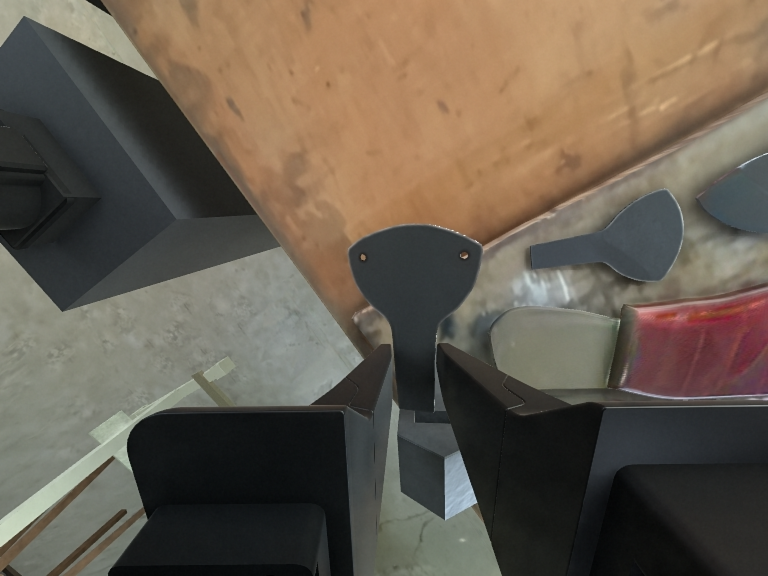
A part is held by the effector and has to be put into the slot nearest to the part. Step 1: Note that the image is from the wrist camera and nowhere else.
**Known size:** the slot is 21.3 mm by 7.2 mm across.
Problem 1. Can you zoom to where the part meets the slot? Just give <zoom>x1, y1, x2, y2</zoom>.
<zoom>270, 240, 490, 460</zoom>
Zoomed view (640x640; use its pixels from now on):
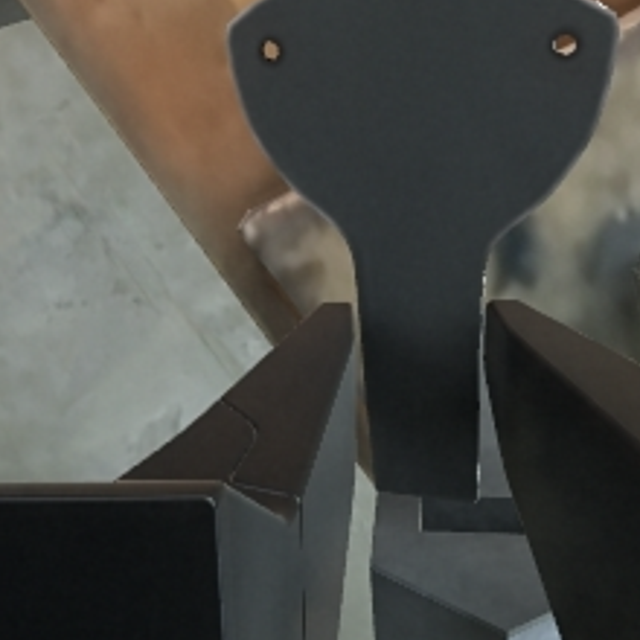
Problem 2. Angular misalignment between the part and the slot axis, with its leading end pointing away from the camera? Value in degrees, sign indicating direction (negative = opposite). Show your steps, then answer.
If it were straight, the part would be seen about 50° from end-on
It's seen about 55° from end-on
Its rear end leans 55 - 50 = 5° farther from the camera, so its leading end points closer to the camera
Answer: -5
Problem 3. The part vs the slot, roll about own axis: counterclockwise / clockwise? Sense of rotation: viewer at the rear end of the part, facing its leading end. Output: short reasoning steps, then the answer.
Across its leading end, its midline runs from (375, 488) to (477, 501)
Matched to the slot, that would run from (374, 493) to (478, 496)
So it's rolled about 9° clockwise
Answer: clockwise
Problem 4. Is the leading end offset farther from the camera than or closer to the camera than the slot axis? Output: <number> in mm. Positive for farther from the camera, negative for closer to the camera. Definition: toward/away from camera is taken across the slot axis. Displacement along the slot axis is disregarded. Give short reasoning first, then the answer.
Leading end at (425, 494), slot at (495, 514)
Gap along the axis ≈ 5.3 mm
Pushed straight in, it lands at (427, 526)
Its miss has a component of 14.5 px closer to the camera
Scale that way ≈ 5.12 px/mm
Offset = 14.5 / 5.12 = 2.8 mm
Answer: -2.8
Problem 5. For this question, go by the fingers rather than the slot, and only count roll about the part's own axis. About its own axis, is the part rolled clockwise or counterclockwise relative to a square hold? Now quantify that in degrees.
16 degrees clockwise
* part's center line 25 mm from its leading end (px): (419, 326)
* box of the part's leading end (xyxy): [374, 486, 478, 503]
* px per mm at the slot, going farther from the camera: 5.1
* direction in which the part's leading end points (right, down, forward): [0.06, 0.98, 0.20]
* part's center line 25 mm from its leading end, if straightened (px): (419, 333)
